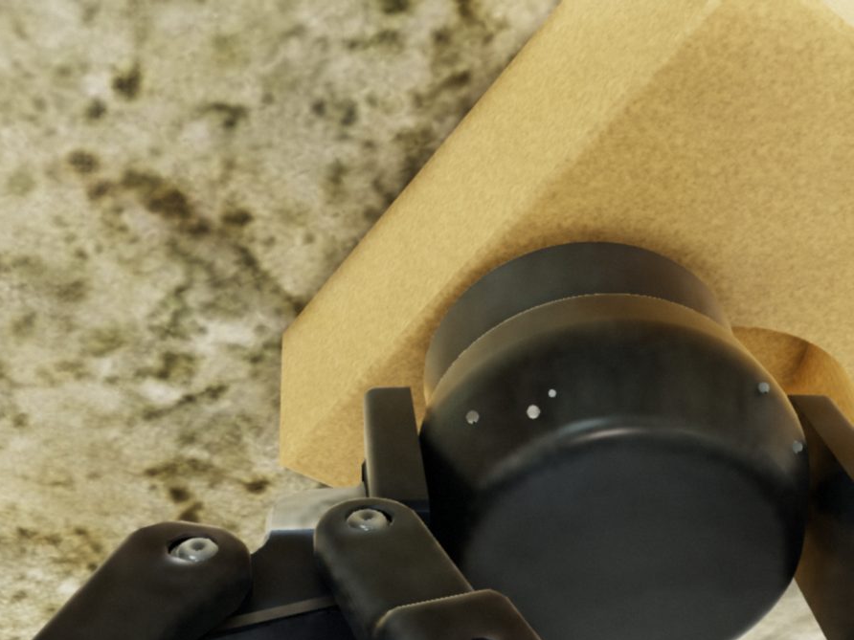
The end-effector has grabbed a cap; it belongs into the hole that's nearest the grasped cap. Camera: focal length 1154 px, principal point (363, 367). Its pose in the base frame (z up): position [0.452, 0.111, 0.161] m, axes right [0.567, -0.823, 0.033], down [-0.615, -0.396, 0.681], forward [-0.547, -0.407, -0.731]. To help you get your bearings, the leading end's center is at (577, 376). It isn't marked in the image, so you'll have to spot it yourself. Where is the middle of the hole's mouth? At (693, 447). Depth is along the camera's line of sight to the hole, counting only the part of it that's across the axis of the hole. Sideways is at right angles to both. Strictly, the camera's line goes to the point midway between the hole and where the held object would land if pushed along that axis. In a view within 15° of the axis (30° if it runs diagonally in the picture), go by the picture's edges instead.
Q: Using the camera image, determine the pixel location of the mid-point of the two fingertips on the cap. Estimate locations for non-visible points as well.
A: (585, 440)
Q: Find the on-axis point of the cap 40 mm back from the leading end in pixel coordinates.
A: (621, 556)
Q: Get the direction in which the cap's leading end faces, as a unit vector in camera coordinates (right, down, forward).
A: [0.02, -0.56, 0.83]
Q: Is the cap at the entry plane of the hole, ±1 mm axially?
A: No
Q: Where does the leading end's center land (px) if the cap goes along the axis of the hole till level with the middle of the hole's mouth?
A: (568, 337)
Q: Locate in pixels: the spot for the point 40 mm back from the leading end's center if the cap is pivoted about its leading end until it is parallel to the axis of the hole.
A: (629, 588)
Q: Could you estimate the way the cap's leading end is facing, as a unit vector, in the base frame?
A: [-0.10, -0.13, -0.99]
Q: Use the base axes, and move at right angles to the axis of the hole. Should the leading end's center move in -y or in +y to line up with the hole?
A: -y
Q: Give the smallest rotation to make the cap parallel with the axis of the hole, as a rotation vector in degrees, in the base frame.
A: [7, -6, 0]
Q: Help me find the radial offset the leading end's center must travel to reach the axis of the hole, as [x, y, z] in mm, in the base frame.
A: [-7.6, -36.3, 0.0]
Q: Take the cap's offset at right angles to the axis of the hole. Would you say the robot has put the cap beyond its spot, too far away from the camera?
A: No
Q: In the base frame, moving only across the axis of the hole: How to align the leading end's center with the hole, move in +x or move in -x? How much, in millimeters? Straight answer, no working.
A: -x, 7.6 mm
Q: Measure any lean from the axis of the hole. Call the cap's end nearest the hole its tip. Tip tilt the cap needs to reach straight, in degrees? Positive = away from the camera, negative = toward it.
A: -9°
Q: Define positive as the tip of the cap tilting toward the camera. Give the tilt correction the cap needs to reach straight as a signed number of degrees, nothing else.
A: 9
